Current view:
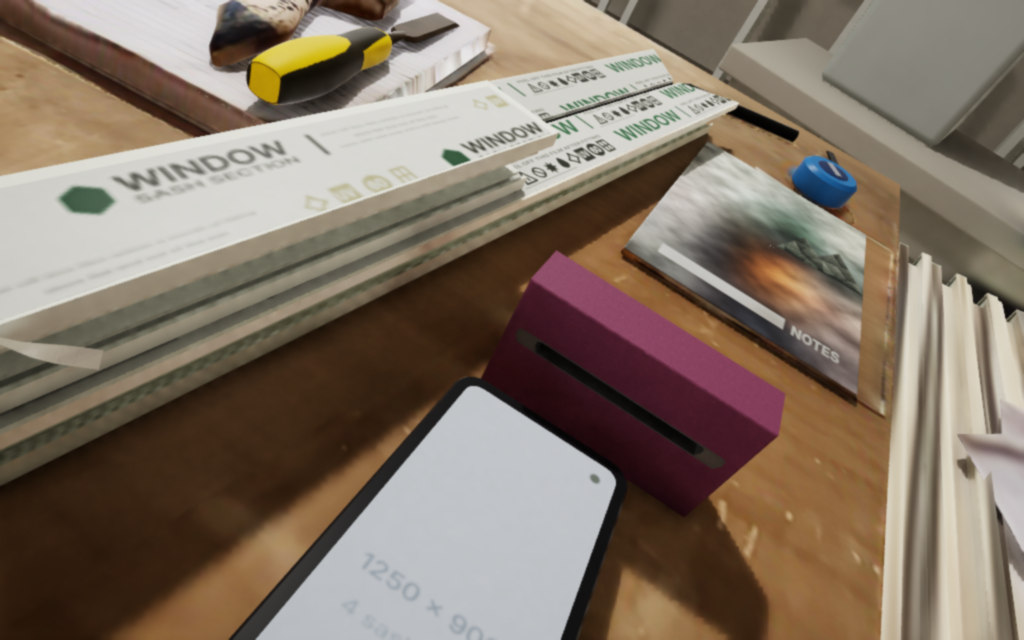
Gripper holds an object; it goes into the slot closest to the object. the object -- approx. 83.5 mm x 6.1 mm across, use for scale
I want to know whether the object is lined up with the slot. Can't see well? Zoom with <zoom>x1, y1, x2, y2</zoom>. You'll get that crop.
<zoom>310, 210, 740, 640</zoom>
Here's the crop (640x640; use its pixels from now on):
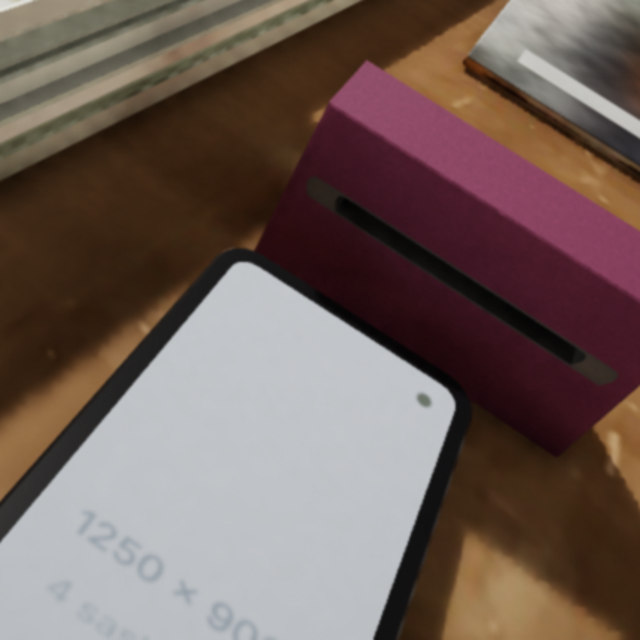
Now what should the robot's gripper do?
Tilt the object's back end 7.3° farther from the camera, pivoting on its leading end. Move the object 21 mm right and 15 mm closer to the camera. Then guide it straight in.
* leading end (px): (351, 318)
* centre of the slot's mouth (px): (456, 279)
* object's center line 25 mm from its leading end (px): (320, 372)
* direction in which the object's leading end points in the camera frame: [0.37, -0.43, 0.82]
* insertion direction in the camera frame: [0.44, -0.51, 0.74]
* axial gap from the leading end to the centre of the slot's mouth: 21 mm
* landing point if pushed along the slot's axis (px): (378, 275)
